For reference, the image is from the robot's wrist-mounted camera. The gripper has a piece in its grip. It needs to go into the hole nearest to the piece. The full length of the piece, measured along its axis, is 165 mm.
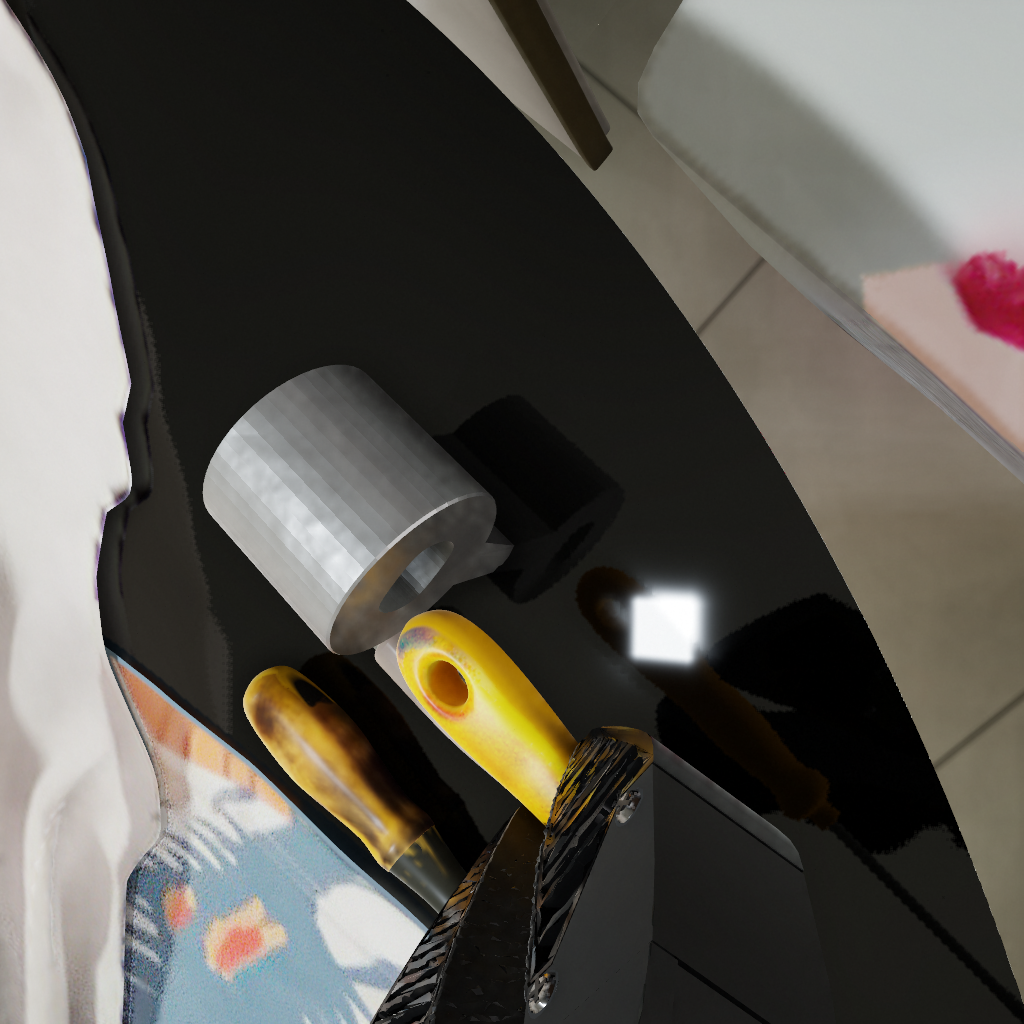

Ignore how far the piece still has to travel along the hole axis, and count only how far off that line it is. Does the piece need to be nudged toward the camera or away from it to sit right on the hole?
Away from it

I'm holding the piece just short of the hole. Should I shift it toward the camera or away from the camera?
I should shift it away from the camera.

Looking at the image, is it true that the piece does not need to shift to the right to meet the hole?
No

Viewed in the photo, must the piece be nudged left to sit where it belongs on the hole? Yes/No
No
